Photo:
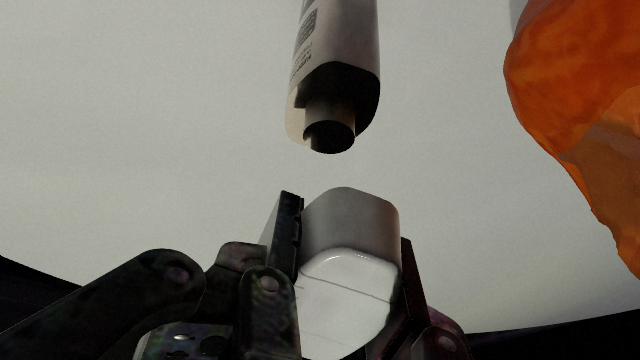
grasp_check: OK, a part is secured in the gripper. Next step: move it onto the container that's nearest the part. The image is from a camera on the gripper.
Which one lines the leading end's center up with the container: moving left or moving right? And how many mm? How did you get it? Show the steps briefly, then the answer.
Leading end at (336, 248), container at (328, 138)
Gap along the axis ≈ 42.2 mm
Pushed straight on, it lands at (340, 137)
Its miss has a component of 11.9 px right
Scale that way ≈ 2.9 px/mm
Offset = 11.9 / 2.9 = 4.1 mm
Final answer: Left, 4.1 mm

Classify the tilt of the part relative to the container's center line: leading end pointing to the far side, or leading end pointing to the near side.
Far side

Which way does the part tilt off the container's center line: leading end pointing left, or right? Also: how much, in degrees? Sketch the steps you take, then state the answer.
Leading end at (336, 248)
20 mm back along its center line: (333, 303)
If it were straight, that would be at (334, 315)
The difference has a component of 1.6 px left
At about 3.79 px/mm, that's 1.6 / 3.79 = 0.4 mm
Its back end leans asin(0.4 / 20) = 1° that way, so its leading end points right
Final answer: Right, 1°

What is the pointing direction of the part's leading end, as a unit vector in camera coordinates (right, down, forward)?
[0.07, -0.60, 0.80]

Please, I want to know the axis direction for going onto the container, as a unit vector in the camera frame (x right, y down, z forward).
[0.05, -0.82, 0.57]

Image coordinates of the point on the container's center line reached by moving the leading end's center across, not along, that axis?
(322, 248)
